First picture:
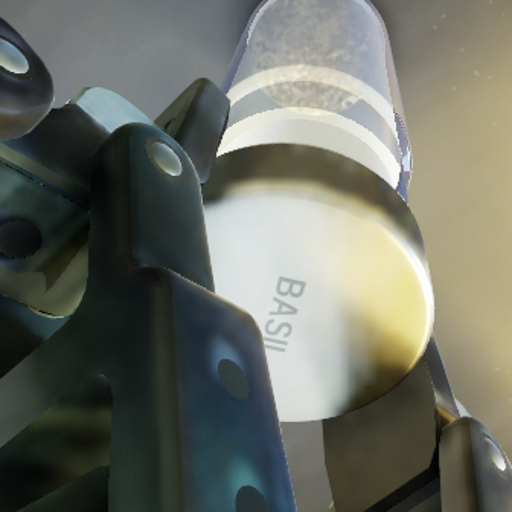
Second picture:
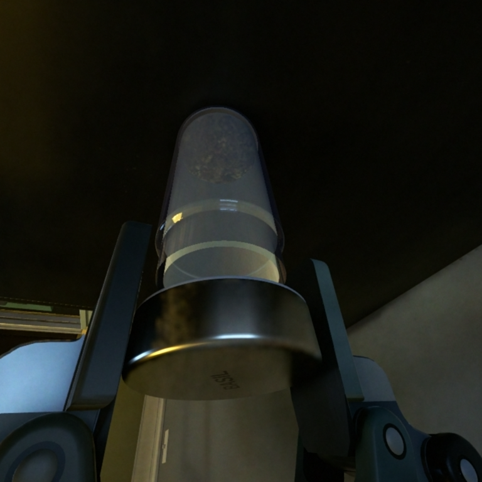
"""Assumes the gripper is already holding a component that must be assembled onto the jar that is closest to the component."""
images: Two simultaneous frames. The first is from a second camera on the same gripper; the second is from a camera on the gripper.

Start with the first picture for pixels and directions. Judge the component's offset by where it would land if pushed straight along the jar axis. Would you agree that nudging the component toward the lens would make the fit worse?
No
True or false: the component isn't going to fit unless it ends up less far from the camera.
True
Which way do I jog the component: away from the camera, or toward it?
toward
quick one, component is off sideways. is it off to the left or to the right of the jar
to the left
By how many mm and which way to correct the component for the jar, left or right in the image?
0.8 mm right
